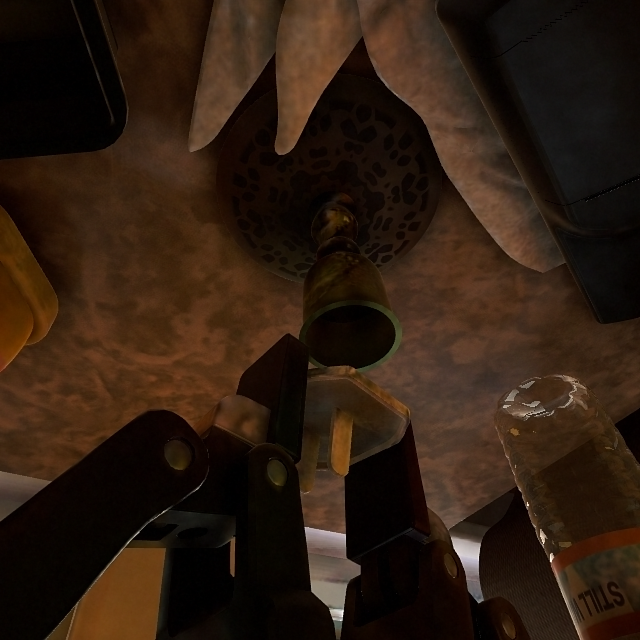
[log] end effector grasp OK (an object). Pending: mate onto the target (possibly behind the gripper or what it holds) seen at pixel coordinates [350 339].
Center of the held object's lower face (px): (326, 418)
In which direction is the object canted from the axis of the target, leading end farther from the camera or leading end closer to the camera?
Farther
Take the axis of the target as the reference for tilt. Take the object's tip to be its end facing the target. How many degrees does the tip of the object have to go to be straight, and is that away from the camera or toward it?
2°, toward the camera
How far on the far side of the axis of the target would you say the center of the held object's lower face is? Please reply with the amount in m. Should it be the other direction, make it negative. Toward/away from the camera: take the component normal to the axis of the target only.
0.0099
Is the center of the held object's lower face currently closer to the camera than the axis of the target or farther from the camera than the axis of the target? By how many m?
Farther, 0.0099 m
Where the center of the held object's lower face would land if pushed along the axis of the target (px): (322, 366)
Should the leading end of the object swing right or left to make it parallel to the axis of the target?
Left
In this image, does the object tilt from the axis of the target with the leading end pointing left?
No
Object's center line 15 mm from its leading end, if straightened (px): (330, 469)
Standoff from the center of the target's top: 0.0188 m
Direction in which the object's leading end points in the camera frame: [0.11, -0.66, 0.75]
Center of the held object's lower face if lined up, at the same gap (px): (357, 391)
